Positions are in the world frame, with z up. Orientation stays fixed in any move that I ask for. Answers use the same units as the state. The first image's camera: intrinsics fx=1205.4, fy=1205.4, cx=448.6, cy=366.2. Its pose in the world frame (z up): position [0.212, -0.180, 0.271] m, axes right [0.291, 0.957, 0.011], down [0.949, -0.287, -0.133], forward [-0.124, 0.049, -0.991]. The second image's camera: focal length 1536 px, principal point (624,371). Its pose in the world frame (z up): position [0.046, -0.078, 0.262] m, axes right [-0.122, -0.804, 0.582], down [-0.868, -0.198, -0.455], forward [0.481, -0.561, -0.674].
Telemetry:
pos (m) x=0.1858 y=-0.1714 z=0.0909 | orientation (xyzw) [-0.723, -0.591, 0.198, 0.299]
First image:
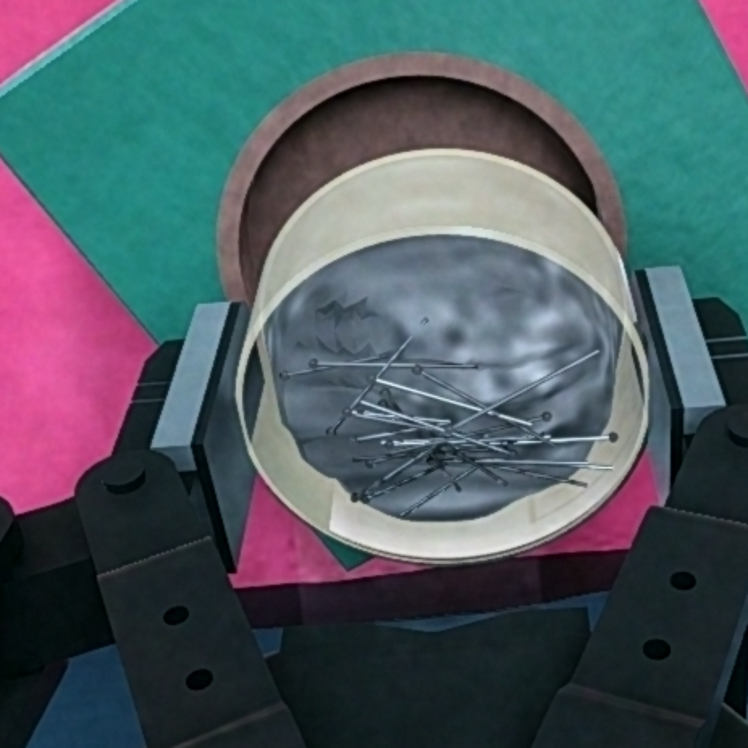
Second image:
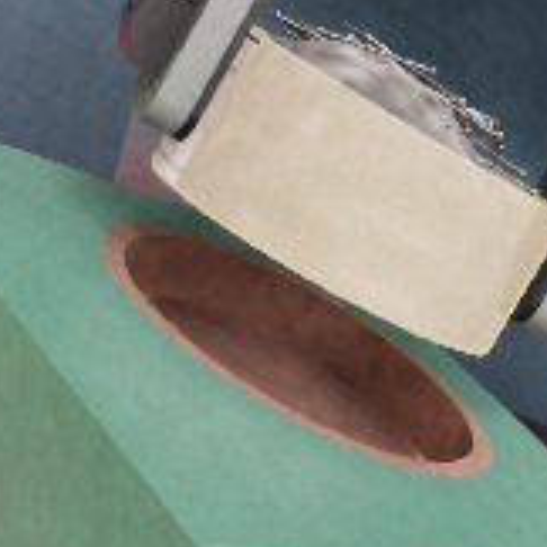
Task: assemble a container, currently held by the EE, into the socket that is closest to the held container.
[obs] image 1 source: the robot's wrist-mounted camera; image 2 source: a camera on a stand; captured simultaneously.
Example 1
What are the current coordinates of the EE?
x=0.1858 y=-0.1714 z=0.0909
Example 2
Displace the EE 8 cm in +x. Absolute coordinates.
x=0.2658 y=-0.1714 z=0.0909
